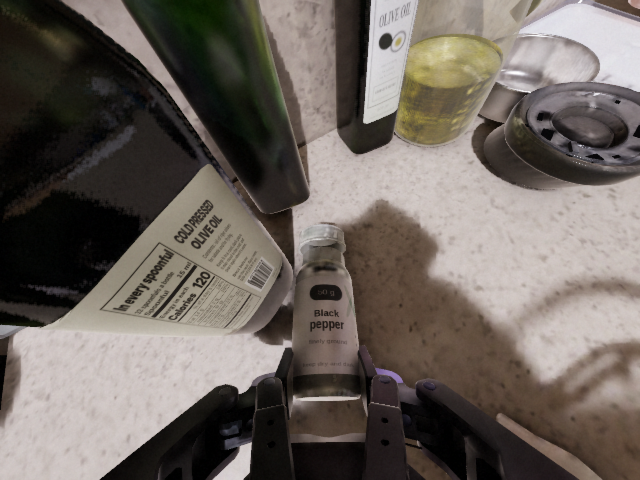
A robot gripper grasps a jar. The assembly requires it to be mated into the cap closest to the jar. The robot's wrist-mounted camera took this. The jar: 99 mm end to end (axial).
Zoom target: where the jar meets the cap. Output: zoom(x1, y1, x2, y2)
zoom(180, 200, 460, 480)
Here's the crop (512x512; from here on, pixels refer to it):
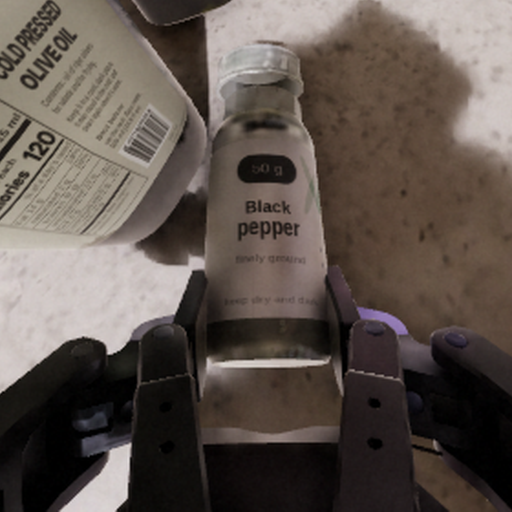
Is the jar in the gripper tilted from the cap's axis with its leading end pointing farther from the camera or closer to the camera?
farther
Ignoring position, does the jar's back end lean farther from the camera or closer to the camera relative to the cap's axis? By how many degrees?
closer, 11°
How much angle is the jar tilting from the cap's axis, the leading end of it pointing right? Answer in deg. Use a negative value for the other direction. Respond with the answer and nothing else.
1
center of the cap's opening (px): [259, 91]
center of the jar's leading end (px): [261, 108]
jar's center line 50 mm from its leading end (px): [264, 211]
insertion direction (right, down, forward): [-0.04, -0.88, 0.48]
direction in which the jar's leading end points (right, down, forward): [-0.01, -0.77, 0.63]
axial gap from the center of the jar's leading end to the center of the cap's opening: 0.0079 m
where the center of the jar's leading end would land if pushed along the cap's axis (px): [260, 93]
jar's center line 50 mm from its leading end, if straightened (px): [266, 217]
